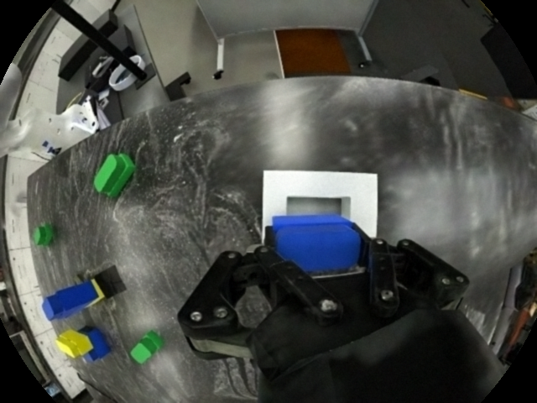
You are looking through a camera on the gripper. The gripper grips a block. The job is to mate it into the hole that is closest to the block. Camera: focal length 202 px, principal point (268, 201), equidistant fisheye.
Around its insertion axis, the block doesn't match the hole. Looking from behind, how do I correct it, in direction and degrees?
Clockwise by 2°
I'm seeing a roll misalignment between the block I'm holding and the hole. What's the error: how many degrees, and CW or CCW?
2° CCW
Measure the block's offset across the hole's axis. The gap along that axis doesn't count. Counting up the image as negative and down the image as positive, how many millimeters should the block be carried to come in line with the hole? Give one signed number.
-17.6 mm
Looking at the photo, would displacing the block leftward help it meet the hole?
No
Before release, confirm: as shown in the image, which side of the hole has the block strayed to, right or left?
Left
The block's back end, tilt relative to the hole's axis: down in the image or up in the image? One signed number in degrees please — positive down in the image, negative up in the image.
7
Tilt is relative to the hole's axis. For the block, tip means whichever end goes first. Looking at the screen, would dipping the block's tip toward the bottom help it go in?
Yes
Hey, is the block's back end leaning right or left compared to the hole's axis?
Right
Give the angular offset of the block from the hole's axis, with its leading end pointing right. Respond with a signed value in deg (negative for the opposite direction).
-5
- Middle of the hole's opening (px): (319, 212)
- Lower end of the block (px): (305, 231)
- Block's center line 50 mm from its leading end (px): (317, 248)
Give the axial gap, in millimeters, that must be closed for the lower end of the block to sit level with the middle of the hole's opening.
Unclear when looking along the axis: about 0 to 9 mm. A look from the side would settle it.
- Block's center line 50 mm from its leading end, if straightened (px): (312, 240)
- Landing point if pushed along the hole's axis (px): (305, 230)
